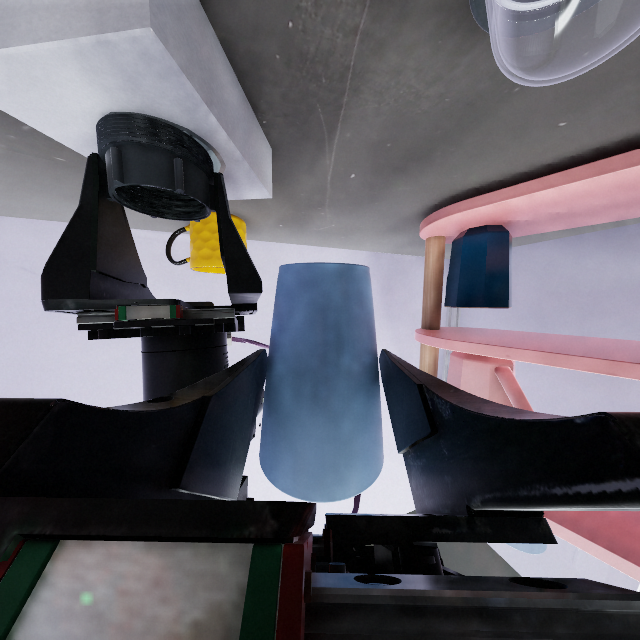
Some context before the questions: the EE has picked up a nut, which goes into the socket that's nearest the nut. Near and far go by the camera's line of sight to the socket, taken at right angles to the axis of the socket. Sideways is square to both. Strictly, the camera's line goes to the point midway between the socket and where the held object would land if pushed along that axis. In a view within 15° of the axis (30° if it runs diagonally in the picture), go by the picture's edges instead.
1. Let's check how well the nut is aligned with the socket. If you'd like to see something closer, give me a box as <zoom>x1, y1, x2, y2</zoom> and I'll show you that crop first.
<zoom>20, 30, 270, 280</zoom>
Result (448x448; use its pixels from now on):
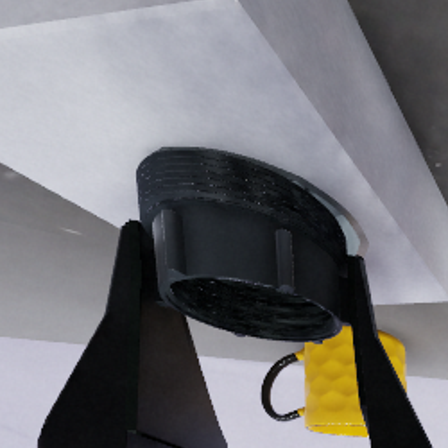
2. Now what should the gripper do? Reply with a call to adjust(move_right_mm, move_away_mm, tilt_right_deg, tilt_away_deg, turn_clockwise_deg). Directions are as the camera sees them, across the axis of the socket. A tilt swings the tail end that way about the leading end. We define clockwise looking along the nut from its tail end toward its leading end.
adjust(4.3, 3.4, -1, 1, 0)
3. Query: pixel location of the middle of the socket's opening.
[267, 224]
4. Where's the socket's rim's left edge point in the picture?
[152, 189]
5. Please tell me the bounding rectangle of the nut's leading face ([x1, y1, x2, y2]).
[135, 145, 344, 262]
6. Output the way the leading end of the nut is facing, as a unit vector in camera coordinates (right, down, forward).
[-0.01, -1.00, -0.08]
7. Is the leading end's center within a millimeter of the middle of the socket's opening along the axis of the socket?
Yes
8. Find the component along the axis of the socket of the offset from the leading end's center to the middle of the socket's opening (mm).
0.7 mm
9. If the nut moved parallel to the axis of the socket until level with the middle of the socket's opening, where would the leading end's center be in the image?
[252, 214]
